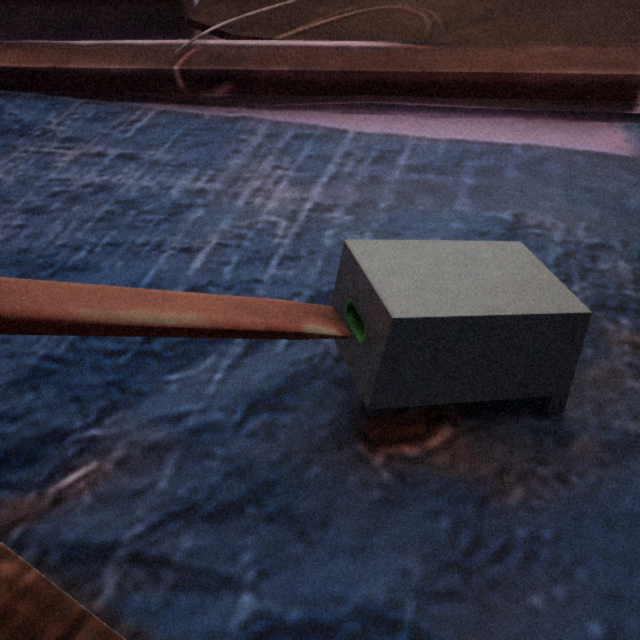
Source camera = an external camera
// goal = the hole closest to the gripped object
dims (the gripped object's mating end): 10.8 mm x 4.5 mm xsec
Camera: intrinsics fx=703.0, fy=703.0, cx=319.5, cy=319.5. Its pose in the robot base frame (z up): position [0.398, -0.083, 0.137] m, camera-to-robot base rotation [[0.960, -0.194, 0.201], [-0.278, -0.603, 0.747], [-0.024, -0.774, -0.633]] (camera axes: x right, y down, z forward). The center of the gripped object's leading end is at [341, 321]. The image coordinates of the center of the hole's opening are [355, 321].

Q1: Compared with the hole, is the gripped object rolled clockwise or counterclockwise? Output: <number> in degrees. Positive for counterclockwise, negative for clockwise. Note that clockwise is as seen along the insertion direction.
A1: -7

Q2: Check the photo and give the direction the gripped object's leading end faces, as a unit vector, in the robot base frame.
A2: [0.89, 0.17, -0.41]

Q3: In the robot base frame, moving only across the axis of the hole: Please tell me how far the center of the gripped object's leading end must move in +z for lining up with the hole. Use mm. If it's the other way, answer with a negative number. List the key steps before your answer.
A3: Move down in the image ≈ -0.1 mm, along [-0.17, -0.61, -0.77]
Move away from the camera ≈ 3.5 mm, along [-0.13, 0.79, -0.60]
z: -0.1 × -0.77 + 3.5 × -0.6 = -2.0 mm
=> -2.0

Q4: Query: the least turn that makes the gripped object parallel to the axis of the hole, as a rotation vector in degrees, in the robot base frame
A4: [-2, -12, -10]

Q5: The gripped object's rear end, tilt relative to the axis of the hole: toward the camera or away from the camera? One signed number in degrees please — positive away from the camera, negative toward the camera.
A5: -16

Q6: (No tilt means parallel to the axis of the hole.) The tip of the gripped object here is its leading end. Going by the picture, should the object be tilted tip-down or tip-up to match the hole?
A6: tip-up

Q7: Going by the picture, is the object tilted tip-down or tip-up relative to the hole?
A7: tip-down

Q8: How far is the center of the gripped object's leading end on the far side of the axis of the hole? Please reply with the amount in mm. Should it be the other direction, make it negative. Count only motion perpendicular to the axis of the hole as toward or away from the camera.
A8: -3.5

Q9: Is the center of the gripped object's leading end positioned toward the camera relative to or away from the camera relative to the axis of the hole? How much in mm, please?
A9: toward, 3.5 mm

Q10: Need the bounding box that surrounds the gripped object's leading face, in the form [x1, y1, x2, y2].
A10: [331, 306, 351, 337]

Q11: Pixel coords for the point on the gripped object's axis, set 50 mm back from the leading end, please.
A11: [129, 311]

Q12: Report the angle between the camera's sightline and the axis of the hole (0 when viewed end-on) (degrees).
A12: 68 deg

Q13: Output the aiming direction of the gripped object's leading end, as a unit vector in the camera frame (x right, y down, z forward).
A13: [0.82, 0.04, 0.57]

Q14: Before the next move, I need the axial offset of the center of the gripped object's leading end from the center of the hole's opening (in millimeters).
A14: 4.9 mm

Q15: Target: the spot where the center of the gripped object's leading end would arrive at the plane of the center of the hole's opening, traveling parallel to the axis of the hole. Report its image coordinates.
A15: [360, 321]
